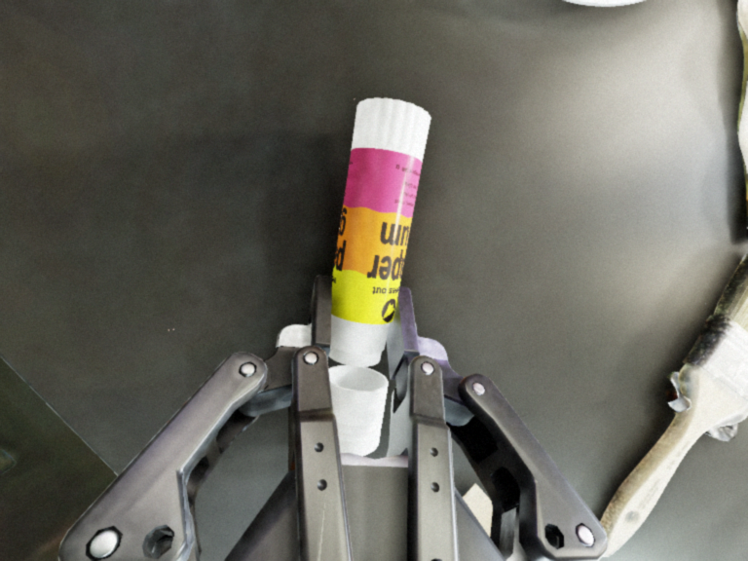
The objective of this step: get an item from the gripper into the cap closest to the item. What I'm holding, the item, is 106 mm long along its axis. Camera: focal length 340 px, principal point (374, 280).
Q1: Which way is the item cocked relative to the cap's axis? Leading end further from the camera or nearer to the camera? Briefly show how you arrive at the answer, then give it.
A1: If it were straight, the item would be seen about 71° from end-on
It's seen about 68° from end-on
Its tail end leans 71 - 68 = 3° nearer to the camera, so its leading end points further from the camera
So: Further

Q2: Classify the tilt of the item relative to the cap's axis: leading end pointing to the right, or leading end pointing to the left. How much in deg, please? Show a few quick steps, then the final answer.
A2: Leading end at (353, 356)
50 mm back along its center line: (371, 248)
If it were straight, that would be at (368, 248)
The difference has a component of 2.7 px to the right
At about 2.27 px/mm, that's 2.7 / 2.27 = 1.2 mm
Its tail end leans asin(1.2 / 50) = 1° that way, so its leading end points to the left
So: Left, 1 degree

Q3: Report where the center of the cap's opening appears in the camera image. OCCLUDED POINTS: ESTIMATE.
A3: (356, 377)

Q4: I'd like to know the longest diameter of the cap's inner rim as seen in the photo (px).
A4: 60 px

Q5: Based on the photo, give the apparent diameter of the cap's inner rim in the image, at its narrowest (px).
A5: 24 px

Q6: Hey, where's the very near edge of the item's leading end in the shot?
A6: (351, 367)

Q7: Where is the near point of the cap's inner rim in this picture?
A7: (354, 390)

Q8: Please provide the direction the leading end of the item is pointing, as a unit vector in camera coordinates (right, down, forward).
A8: [-0.17, 0.97, 0.16]

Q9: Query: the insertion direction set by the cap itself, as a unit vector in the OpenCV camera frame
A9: [-0.14, 0.98, 0.10]

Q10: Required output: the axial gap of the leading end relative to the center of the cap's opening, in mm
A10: 9.9 mm

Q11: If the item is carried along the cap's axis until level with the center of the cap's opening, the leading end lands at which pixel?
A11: (350, 376)
